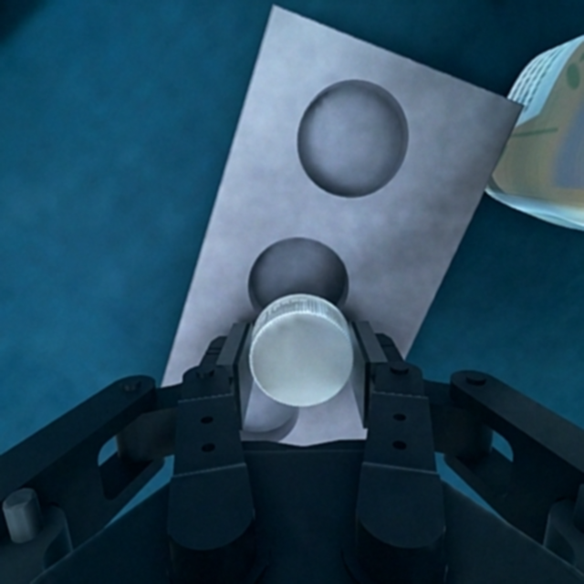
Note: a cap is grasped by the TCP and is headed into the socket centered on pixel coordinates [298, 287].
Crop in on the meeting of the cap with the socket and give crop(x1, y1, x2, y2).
crop(180, 180, 490, 490)
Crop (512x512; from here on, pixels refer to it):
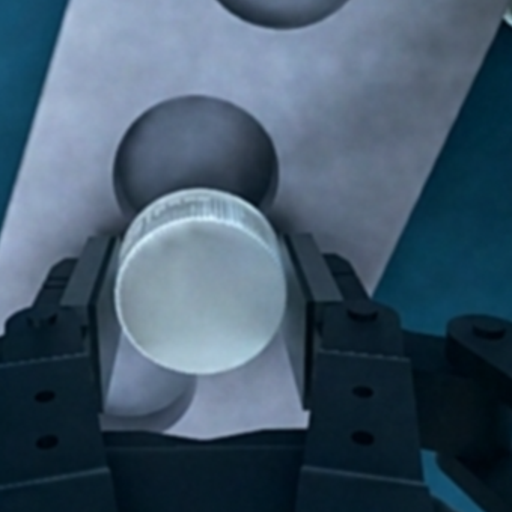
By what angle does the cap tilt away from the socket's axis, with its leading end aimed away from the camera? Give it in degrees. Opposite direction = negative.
1
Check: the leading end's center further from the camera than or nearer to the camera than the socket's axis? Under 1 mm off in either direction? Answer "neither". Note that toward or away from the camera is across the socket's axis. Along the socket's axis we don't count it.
further
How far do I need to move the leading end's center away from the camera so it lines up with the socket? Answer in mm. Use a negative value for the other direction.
-19.5
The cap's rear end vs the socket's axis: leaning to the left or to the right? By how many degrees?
left, 1°
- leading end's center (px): [200, 265]
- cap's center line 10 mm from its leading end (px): [200, 284]
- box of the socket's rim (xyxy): [112, 95, 278, 254]
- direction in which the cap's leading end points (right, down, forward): [0.02, -0.28, 0.96]
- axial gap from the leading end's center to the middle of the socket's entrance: 4.9 mm
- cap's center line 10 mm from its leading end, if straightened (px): [201, 284]
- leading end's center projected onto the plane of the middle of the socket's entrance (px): [199, 257]
